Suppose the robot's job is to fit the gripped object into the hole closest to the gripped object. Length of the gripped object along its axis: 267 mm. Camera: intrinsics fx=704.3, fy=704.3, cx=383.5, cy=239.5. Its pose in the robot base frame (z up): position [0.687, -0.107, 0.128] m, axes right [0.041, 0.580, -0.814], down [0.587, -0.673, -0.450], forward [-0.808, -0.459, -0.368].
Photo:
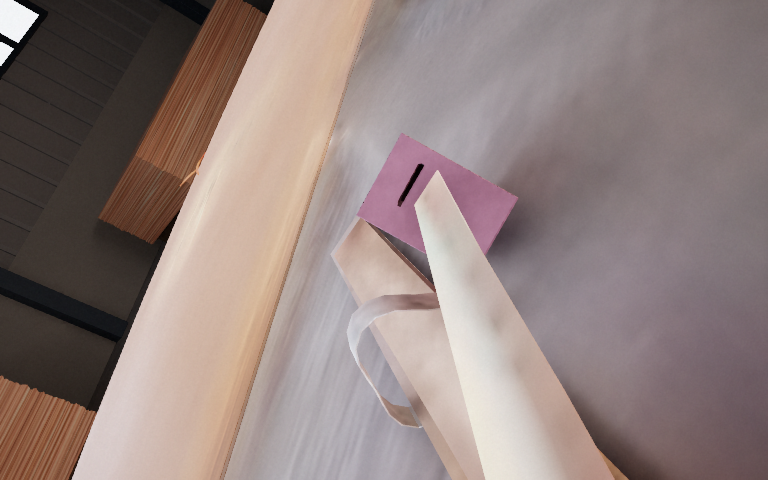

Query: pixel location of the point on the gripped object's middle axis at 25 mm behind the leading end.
(439,221)
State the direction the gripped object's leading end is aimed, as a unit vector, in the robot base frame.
[-0.98, -0.19, -0.09]
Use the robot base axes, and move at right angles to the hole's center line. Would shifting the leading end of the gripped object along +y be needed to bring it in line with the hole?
No
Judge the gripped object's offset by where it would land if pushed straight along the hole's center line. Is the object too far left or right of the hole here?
right
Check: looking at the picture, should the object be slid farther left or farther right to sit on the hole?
Farther left
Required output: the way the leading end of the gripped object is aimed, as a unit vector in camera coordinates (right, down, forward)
[-0.07, -0.40, 0.91]
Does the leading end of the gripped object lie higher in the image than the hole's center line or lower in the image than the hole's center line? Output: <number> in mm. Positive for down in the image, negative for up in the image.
1
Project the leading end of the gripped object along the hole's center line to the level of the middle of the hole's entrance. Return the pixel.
(426,186)
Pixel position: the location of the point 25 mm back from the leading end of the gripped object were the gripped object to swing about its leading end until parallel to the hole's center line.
(426,190)
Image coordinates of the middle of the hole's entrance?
(409,184)
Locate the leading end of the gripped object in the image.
(426,188)
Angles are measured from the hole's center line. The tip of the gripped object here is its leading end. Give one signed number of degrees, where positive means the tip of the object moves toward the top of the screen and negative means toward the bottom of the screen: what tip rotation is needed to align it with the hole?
-18.1
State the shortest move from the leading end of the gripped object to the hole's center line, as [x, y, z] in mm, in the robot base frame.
[-0.8, -2.6, 4.3]
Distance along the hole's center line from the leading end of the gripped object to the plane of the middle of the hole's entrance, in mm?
Unclear from nearly end-on: roughly 4 to 26 mm. A look from the side would settle it.
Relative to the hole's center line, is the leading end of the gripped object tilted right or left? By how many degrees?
7.3° left
